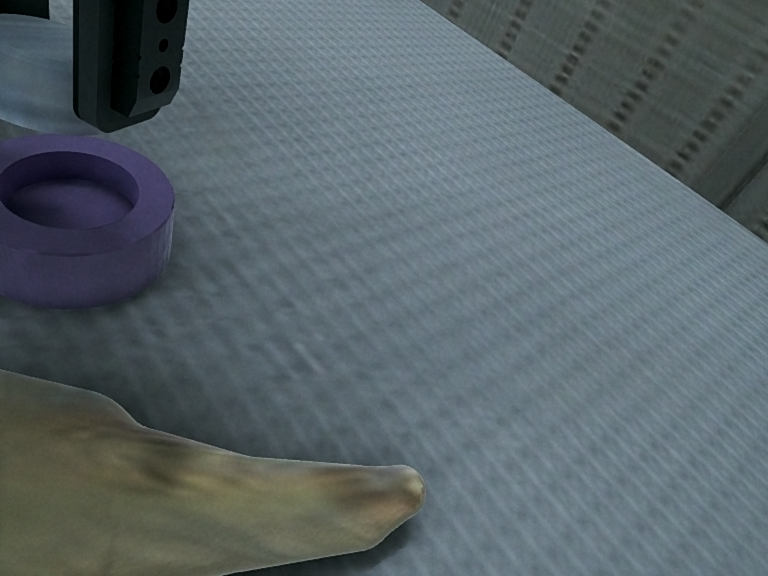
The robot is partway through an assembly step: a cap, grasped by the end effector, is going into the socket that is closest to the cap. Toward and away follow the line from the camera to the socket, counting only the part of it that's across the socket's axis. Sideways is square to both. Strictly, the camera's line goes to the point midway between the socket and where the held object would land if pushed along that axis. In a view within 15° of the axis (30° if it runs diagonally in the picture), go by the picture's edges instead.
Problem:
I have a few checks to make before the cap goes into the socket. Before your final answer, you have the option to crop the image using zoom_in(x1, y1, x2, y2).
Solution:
zoom_in(0, 0, 300, 300)
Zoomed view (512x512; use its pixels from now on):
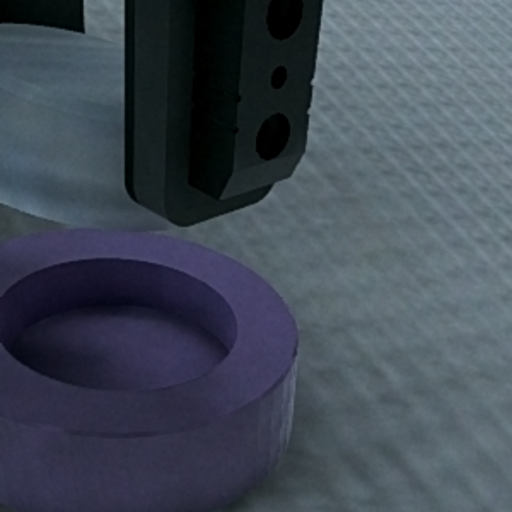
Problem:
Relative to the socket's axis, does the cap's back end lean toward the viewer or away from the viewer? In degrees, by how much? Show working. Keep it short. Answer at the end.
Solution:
If it were straight, the cap would be seen about 59° from end-on
It's seen about 68° from end-on
Its back end leans 68 - 59 = 9° away from the viewer, so its leading end points toward the viewer
=> 9 degrees away
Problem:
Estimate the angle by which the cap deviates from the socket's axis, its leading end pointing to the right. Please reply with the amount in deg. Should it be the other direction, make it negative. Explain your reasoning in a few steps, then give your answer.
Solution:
Leading end at (85, 182)
10 mm back along its center line: (90, 114)
If it were straight, that would be at (80, 117)
The difference has a component of 10.9 px to the right
At about 8.3 px/mm, that's 10.9 / 8.3 = 1.3 mm
Its back end leans asin(1.3 / 10) = 7° that way, so its leading end points to the left
=> -7
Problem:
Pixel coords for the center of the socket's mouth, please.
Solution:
(121, 320)
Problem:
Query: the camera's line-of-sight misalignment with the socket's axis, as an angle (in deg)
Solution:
52
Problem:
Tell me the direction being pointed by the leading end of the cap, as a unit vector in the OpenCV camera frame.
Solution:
[-0.36, 0.79, 0.49]
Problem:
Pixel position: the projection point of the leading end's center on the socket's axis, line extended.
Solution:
(112, 186)
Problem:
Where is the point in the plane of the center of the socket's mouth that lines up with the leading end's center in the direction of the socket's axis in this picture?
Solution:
(97, 318)
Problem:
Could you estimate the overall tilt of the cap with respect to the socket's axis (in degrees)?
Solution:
11
